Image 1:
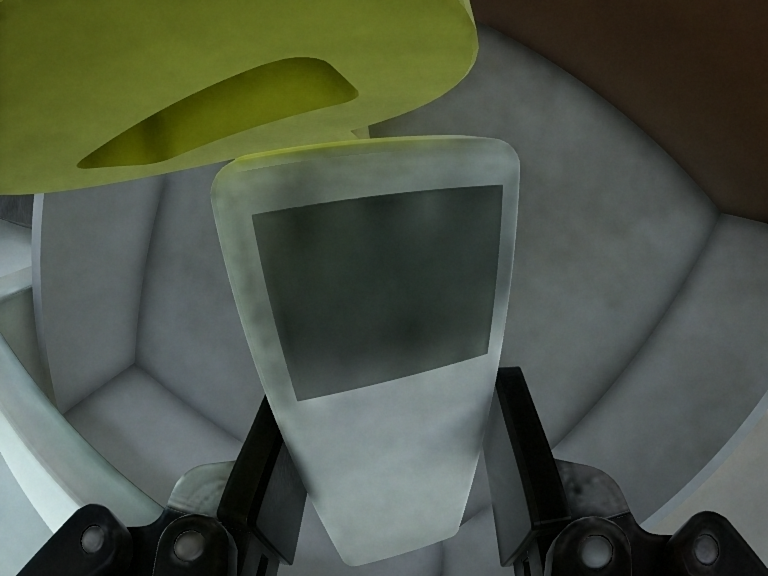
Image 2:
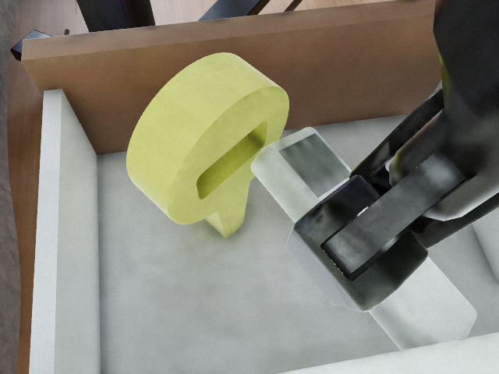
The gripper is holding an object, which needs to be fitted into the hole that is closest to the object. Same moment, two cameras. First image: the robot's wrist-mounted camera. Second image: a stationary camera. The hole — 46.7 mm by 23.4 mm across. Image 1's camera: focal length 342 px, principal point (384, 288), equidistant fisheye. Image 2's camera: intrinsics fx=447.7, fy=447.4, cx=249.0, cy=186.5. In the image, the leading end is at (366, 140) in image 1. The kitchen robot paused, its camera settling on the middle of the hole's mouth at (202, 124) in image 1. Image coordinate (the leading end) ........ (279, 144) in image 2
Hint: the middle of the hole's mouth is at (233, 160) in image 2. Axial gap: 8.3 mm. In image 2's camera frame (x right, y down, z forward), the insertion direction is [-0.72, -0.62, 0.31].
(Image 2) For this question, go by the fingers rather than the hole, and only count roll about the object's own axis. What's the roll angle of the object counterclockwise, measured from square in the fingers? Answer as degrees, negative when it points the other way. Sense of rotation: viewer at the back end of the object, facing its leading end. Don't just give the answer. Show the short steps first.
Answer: Across its leading end, its midline runs from (271, 154) to (288, 133)
Square in the fingers, that would run from (275, 152) to (284, 135)
So it's rolled about 20° clockwise
So: -20
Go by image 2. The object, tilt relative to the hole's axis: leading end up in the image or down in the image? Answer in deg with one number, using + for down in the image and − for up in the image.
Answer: -10
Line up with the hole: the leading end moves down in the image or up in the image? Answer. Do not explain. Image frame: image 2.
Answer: Down
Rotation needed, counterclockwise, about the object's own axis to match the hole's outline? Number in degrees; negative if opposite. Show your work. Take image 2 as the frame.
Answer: Across its leading end, its midline runs from (271, 154) to (288, 133)
Matched to the hole, that would run from (276, 151) to (283, 136)
So it's rolled about 26° clockwise
So: 26
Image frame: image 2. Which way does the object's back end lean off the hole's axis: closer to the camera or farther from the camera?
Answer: Farther
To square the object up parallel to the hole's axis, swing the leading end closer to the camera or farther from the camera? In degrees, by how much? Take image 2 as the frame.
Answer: Farther, 6°
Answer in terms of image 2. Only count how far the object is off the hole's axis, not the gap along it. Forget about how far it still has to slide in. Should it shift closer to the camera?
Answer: Yes
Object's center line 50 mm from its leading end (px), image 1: (386, 407)
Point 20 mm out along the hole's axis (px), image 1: (222, 249)
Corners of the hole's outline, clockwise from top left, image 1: (66, 170), (312, 48), (366, 98), (157, 164)
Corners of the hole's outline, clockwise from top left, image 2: (195, 178), (268, 117), (265, 144), (199, 202)
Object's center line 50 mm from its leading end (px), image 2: (346, 221)
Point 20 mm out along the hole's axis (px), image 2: (264, 186)
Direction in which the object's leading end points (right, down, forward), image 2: [-0.62, -0.76, 0.19]
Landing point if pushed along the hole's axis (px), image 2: (267, 134)
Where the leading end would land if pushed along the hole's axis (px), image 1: (358, 84)
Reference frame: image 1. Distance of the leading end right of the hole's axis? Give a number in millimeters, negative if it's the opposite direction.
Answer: 23.3
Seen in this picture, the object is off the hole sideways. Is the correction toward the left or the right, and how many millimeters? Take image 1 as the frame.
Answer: Toward the left, 23.3 mm
